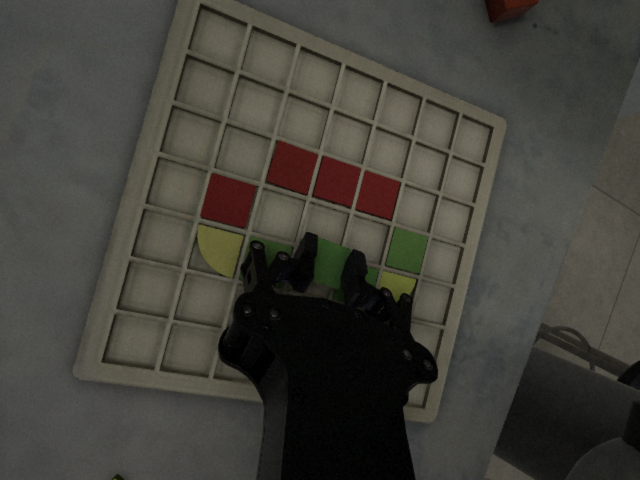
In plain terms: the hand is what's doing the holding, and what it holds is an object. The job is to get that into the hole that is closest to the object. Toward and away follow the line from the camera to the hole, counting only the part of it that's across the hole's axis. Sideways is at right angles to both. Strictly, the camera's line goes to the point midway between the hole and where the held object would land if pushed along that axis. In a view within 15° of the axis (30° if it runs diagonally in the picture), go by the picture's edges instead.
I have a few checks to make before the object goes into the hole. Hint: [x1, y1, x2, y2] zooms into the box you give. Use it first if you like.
[250, 170, 380, 300]
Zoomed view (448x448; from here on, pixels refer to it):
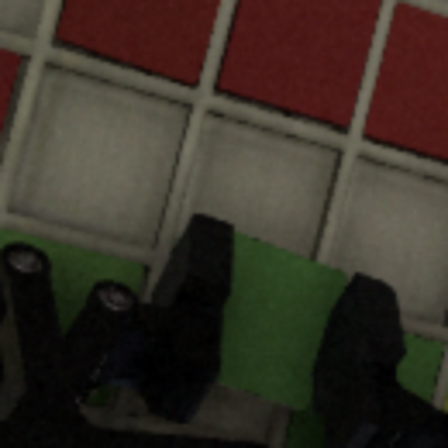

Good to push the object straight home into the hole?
Not yet. Swing the object's tail end 7.3° down in the image, pivoting on its leading end. Turn it 5.4° counterclockwise, as seen from its tail end. Shift the object 9.7 mm down in the image and 1.9 mm toward the camera. Then slide it straight in.
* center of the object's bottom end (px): (256,318)
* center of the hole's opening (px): (217,360)
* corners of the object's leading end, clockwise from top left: (212,226), (341,274), (300,410), (166,365)
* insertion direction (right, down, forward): [-0.24, -0.03, 0.97]
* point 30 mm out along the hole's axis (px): (260,388)
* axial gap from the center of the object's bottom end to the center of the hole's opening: 3.5 mm
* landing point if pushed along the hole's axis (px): (251,316)
